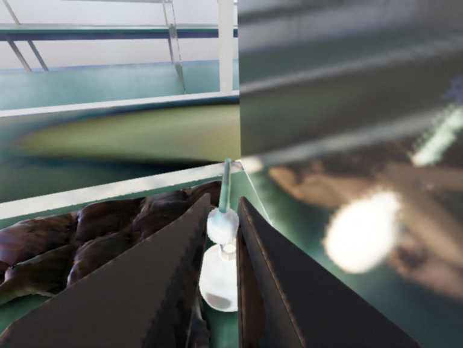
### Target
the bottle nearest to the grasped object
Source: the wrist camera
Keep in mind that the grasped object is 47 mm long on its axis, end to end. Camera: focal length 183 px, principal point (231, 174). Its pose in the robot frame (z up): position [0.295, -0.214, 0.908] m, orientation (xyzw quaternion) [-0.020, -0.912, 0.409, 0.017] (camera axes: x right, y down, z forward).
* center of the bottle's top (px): (229, 245)
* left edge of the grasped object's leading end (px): (206, 229)
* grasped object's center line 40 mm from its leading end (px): (226, 173)
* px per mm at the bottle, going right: 1.6
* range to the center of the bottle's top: 12.0 cm
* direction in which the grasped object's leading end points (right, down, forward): [-0.08, 0.74, 0.67]
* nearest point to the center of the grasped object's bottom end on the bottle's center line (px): (230, 226)
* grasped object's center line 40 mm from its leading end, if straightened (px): (220, 173)
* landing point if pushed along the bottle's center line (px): (222, 248)
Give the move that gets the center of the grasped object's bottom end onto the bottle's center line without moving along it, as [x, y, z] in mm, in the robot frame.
[-4.3, -2.1, 0.0]
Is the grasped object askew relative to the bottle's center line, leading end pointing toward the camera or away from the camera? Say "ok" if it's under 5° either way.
ok
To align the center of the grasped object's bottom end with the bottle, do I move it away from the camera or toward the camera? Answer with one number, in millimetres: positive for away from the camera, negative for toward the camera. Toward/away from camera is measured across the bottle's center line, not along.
2.2
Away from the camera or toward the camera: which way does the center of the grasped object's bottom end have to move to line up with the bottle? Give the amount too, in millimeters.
away, 2.2 mm
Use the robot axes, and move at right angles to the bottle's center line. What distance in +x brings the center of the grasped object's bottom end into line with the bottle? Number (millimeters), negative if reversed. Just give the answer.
-4.3
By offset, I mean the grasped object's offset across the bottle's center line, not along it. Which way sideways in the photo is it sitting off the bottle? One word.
left
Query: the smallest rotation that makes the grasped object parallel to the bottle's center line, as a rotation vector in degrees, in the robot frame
[1, 3, 0]
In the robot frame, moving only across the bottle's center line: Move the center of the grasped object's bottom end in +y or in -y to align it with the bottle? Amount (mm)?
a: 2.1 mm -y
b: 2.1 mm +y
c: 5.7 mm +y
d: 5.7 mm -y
a
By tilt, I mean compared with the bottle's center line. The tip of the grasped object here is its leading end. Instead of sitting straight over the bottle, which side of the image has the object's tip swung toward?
Left
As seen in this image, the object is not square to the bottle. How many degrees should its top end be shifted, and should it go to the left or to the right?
4 degrees, to the left
